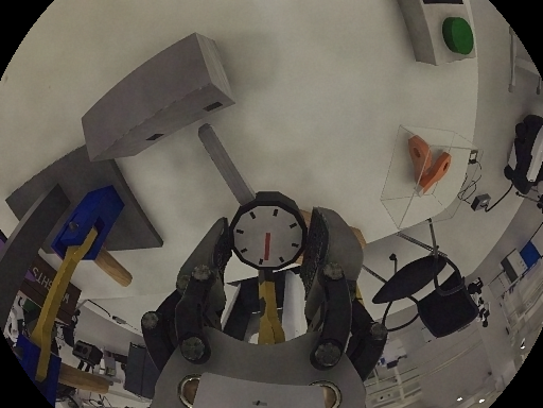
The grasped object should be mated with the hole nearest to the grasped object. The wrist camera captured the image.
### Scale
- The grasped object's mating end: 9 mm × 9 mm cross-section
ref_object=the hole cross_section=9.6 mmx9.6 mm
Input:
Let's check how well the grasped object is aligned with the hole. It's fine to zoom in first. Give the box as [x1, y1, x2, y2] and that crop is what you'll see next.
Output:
[140, 100, 250, 210]
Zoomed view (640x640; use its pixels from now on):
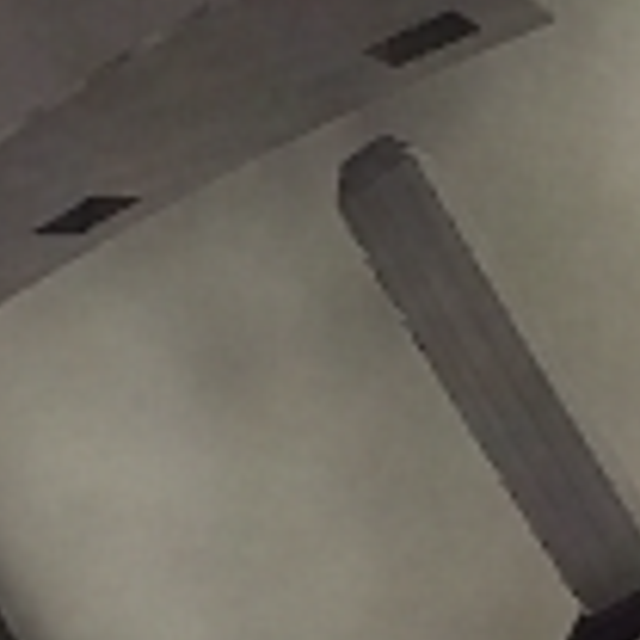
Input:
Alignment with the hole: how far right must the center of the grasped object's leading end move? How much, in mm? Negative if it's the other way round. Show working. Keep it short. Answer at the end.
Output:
Leading end at [368, 150], hole at [422, 40]
Gap along the axis ≈ 8.0 mm
Pushed straight in, it lands at [344, 77]
Its miss has a component of 86.6 px left
Scale that way ≈ 10.43 px/mm
Offset = 86.6 / 10.43 = 8.3 mm
=> 8.3
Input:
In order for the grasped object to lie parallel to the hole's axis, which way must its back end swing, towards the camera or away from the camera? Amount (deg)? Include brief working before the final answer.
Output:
If it were straight, the grasped object would be seen about 76° from end-on
It's seen about 76° from end-on
Its back end leans 76 - 76 = 0°
=> 0°
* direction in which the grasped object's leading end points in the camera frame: [-0.50, -0.83, -0.25]
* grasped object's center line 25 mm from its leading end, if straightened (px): [453, 389]
